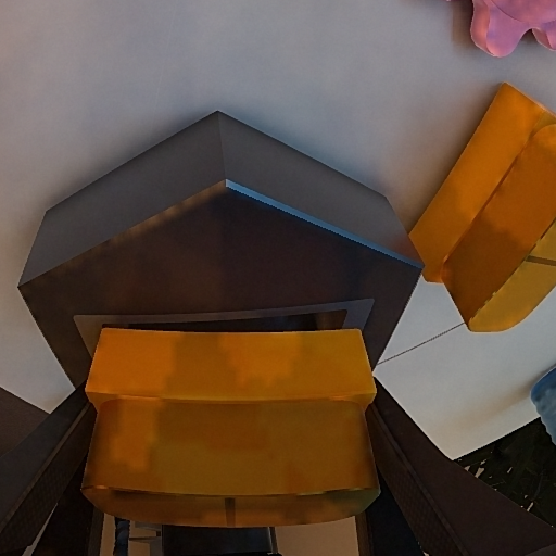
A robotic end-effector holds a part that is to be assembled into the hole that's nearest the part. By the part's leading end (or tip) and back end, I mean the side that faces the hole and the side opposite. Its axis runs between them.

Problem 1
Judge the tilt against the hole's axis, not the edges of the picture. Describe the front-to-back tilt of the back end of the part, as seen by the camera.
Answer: Leaning toward the camera
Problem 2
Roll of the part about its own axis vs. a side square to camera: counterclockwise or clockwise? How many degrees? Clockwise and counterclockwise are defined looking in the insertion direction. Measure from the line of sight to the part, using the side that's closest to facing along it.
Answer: 1° counterclockwise
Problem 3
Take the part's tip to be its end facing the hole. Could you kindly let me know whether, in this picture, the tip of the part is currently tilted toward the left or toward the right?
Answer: The tip is tilted toward the right.
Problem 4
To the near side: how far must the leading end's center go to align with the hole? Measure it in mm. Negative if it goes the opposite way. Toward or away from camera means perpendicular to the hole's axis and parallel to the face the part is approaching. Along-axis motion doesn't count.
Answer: -3.9
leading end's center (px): (231, 368)
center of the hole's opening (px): (226, 352)
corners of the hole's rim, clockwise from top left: (100, 323), (348, 308), (327, 368), (124, 381)
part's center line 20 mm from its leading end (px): (230, 436)
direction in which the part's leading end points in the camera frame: [-0.01, -0.50, 0.87]
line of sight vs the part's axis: 56°
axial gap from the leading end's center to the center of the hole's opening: 7.3 mm
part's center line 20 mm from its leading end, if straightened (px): (238, 439)
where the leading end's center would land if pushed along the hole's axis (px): (228, 345)
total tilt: 7°
